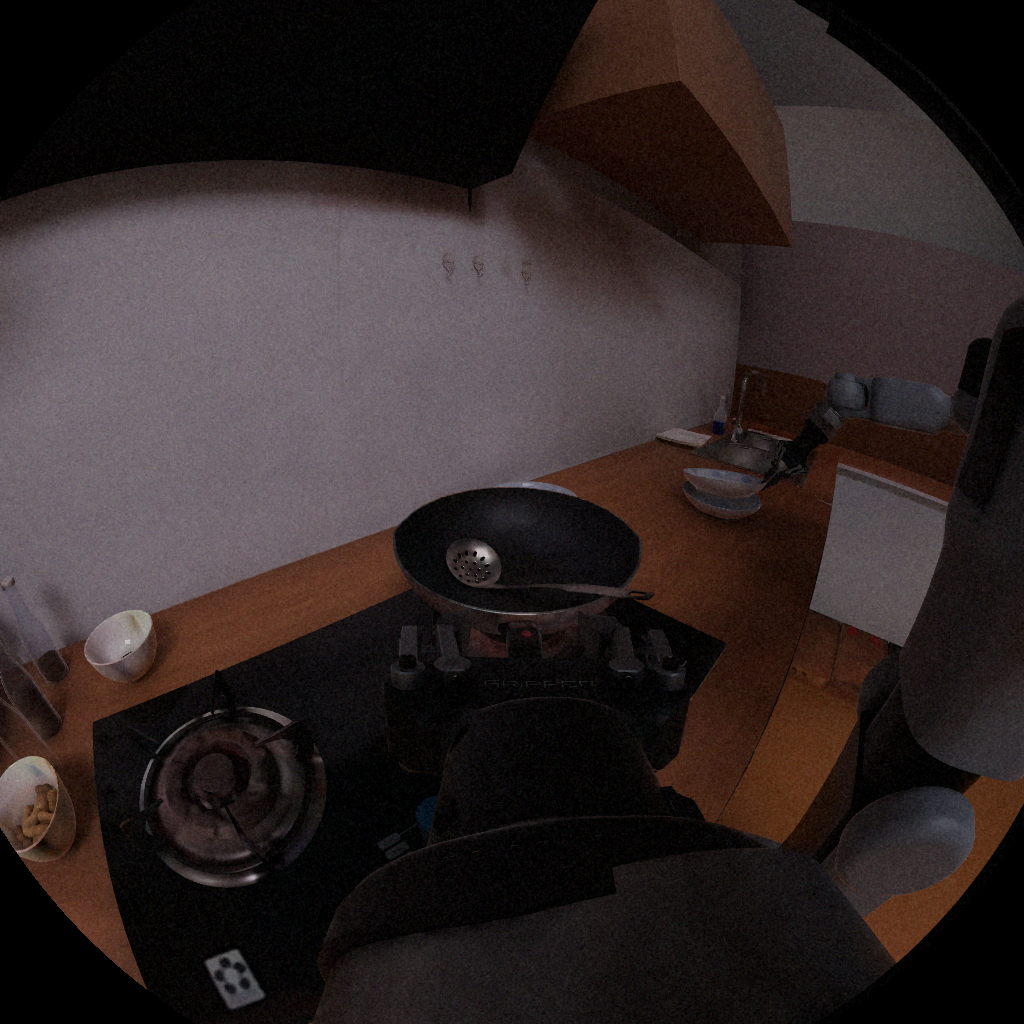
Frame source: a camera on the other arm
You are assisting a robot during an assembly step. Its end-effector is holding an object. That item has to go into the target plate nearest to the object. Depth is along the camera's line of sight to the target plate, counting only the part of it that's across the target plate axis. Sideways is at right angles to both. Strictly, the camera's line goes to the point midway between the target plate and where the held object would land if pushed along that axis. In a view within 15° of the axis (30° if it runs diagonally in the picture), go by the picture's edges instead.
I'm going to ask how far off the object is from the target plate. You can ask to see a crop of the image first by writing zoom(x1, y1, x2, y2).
zoom(650, 420, 790, 560)
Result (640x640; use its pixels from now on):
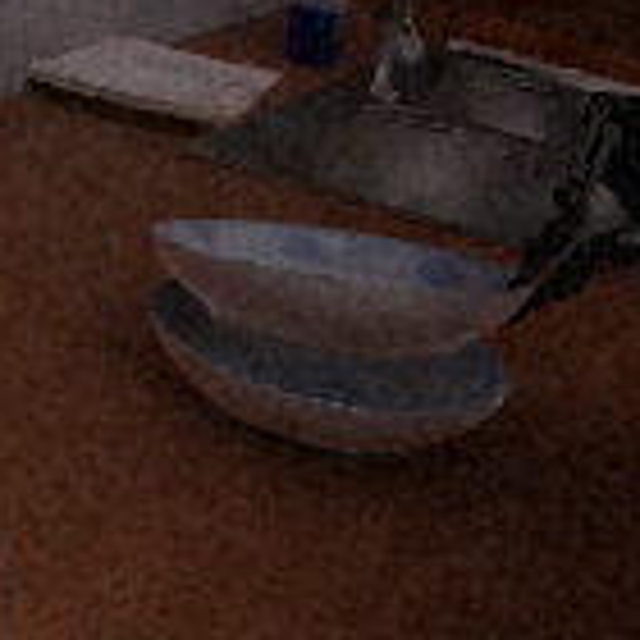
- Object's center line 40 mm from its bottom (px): [342, 255]
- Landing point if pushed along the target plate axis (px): [327, 356]
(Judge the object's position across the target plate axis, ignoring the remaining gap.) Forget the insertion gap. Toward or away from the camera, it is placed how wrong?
Too much toward the camera
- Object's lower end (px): [333, 333]
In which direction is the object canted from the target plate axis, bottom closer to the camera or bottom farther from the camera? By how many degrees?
Closer, 9 deg
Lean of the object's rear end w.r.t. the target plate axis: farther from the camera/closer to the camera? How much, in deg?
Farther, 9 deg
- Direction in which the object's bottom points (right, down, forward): [-0.03, 0.97, 0.25]
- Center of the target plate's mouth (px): [331, 336]
